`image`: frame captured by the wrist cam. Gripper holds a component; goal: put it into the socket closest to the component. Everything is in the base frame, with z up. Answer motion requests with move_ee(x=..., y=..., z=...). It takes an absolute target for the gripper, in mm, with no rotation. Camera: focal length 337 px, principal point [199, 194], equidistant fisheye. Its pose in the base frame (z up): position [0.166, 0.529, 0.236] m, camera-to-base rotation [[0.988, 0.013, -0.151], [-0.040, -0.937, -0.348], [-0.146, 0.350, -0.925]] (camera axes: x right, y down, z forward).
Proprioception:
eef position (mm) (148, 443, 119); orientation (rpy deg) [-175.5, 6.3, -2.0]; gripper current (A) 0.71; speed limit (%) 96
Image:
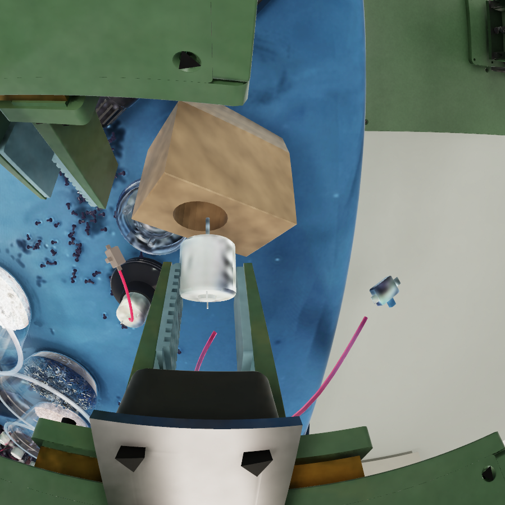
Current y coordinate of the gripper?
443 mm
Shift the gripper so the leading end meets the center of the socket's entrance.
move_ee(x=143, y=440, z=110)
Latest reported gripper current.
0.71 A
